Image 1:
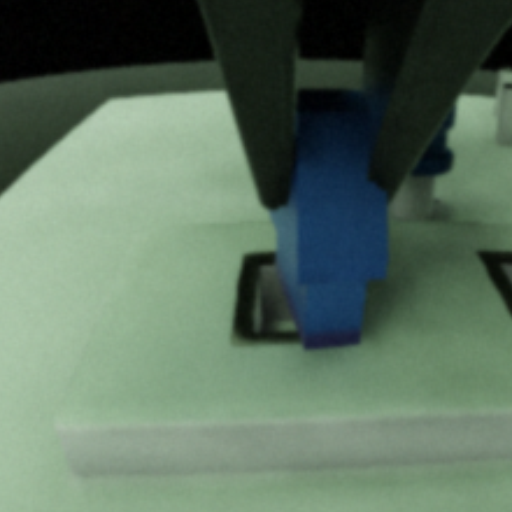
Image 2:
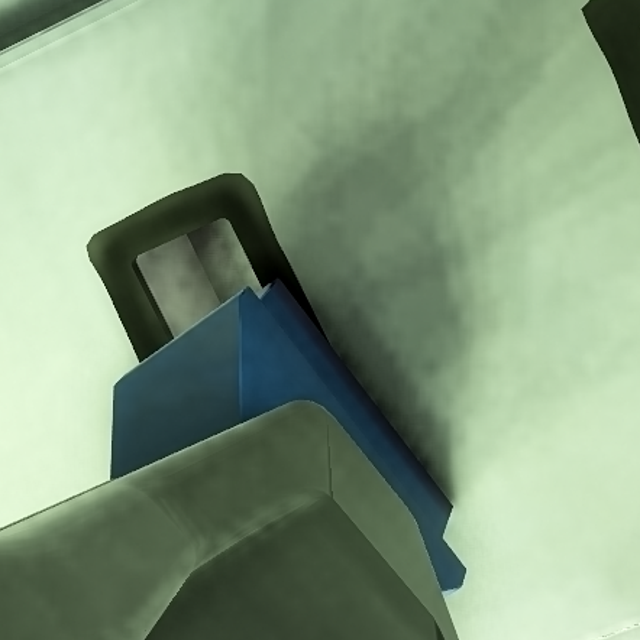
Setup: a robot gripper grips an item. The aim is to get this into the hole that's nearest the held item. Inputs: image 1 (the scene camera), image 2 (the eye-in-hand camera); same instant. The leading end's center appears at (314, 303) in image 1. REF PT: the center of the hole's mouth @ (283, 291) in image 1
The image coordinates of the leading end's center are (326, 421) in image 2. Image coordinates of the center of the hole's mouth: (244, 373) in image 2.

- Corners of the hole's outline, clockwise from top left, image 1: (258, 259), (309, 258), (313, 330), (251, 332)
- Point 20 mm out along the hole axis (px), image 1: (280, 145)
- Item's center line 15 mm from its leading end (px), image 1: (322, 192)
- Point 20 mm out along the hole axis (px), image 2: (137, 474)
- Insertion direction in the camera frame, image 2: [0.18, -0.25, 0.95]
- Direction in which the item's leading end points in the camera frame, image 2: [0.11, -0.27, 0.96]
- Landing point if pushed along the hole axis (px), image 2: (330, 417)
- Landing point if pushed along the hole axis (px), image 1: (314, 309)
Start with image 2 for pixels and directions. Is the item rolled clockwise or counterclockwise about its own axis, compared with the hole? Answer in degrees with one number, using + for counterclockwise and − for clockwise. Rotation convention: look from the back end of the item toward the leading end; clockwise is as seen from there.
11
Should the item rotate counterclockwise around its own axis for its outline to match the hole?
No
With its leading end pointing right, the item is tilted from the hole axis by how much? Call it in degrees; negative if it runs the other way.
-4
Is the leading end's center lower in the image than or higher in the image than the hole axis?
Lower
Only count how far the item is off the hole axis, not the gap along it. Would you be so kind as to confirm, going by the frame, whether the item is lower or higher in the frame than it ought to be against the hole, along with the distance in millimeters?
Lower, 2.6 mm
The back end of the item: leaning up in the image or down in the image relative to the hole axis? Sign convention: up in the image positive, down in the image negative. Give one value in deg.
-1
